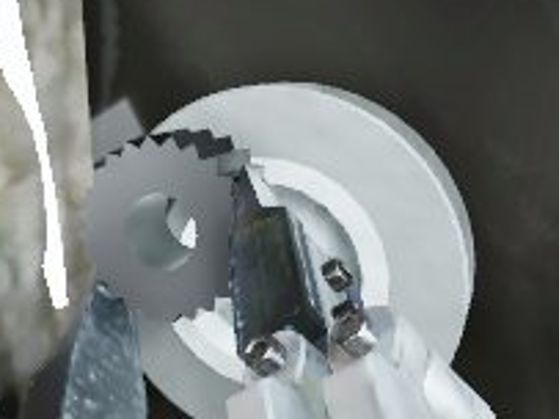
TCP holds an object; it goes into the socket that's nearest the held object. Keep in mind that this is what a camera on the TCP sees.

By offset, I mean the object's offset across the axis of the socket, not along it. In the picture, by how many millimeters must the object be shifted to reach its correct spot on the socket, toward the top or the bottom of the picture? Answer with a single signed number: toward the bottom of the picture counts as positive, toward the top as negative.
+14 mm
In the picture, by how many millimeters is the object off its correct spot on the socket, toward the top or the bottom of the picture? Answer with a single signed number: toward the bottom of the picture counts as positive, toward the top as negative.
-14 mm
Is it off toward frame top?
Yes
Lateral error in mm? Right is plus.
-16 mm
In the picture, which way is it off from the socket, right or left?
left
